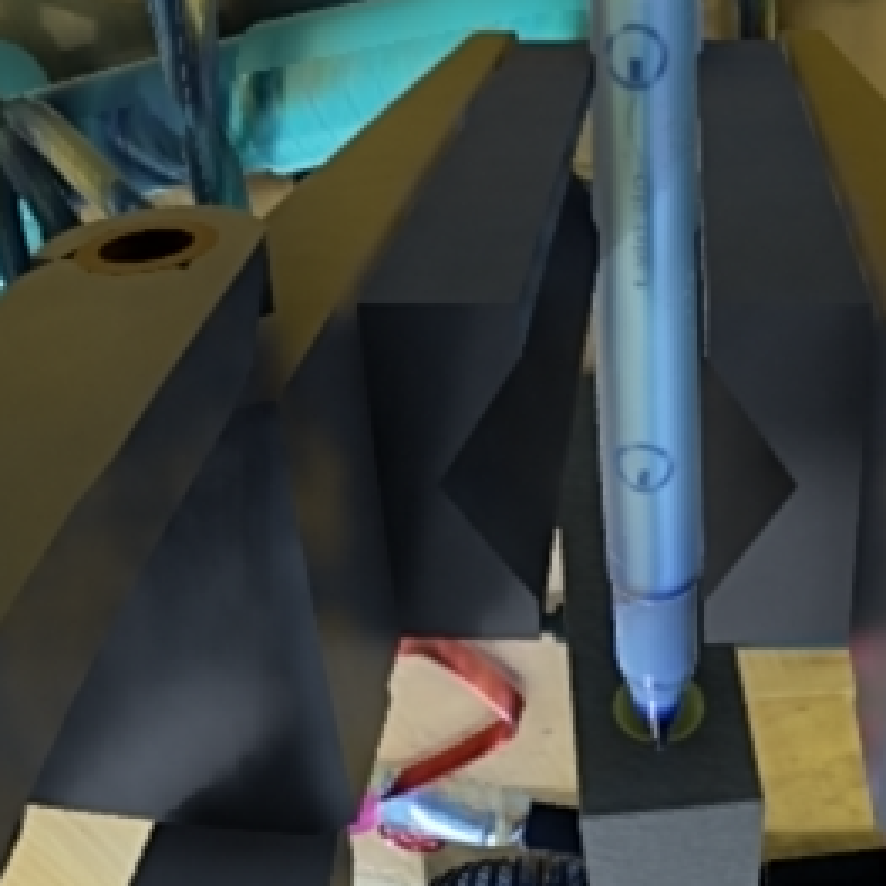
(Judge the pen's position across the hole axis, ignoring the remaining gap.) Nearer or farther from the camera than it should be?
nearer

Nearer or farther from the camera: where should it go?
farther

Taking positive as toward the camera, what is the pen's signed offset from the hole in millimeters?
+7 mm

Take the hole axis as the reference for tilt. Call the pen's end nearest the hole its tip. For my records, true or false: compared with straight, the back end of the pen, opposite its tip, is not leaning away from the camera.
False

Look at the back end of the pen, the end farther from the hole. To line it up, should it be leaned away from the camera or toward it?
Toward it
